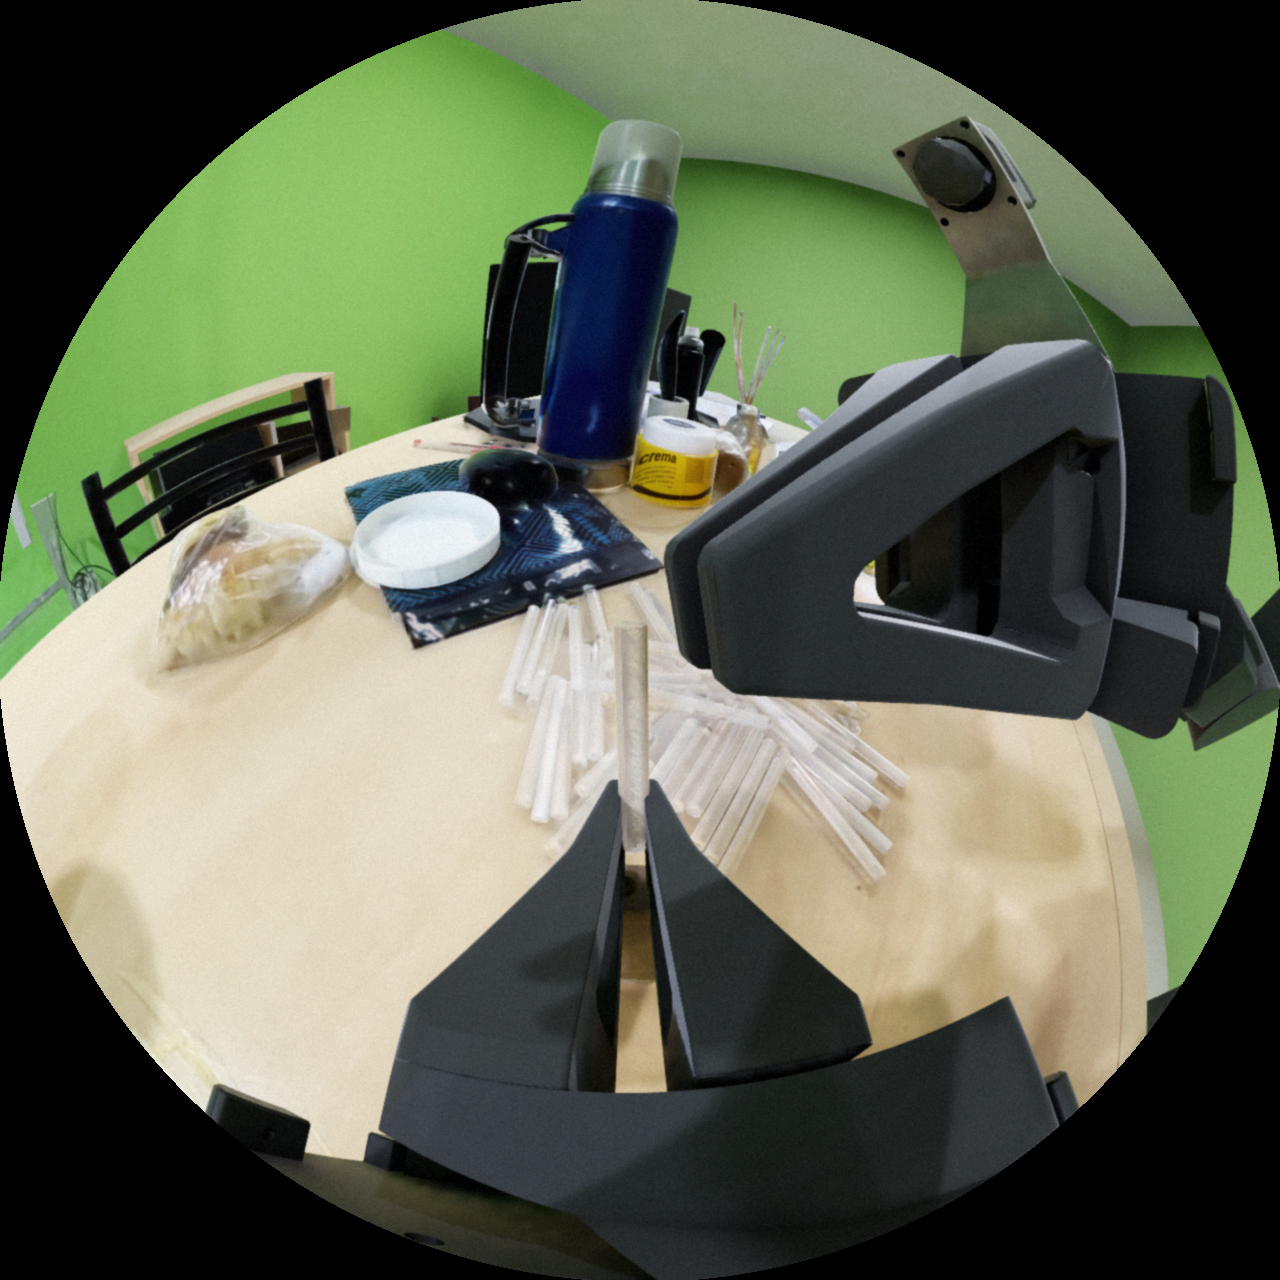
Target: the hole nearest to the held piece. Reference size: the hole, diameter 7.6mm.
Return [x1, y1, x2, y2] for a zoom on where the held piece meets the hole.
[480, 680, 710, 910]
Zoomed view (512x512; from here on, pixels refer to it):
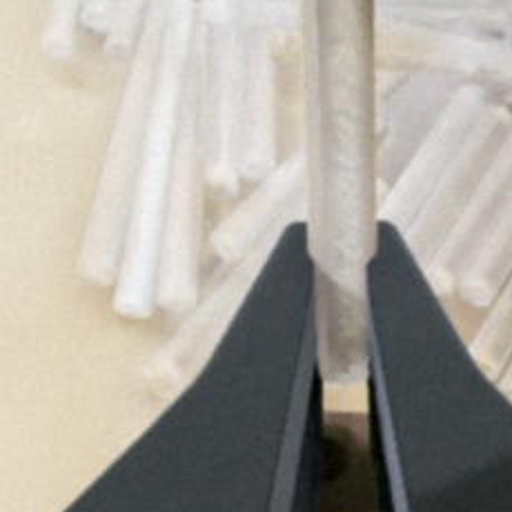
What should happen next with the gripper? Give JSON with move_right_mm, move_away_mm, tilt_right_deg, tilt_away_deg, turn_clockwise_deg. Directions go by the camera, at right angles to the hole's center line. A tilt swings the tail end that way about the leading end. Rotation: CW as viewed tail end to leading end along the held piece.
{"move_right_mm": -3.2, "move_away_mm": -0.4, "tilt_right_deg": 1, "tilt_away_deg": -4, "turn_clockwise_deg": 0}
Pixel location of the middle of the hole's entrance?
(317, 459)
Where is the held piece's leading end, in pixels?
(345, 367)
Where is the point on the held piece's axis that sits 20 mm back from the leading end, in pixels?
(341, 211)
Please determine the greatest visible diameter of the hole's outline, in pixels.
65
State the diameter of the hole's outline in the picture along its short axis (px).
46
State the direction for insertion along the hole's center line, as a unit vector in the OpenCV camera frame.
[-0.01, 0.96, 0.29]
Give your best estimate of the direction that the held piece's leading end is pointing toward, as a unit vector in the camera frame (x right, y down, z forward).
[0.02, 0.97, 0.23]
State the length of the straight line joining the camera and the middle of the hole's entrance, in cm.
12.0 cm
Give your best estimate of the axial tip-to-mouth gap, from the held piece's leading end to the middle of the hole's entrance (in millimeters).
15.2
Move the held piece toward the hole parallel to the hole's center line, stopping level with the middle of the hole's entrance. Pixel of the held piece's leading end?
(345, 457)
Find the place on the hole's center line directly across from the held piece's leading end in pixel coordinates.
(316, 369)
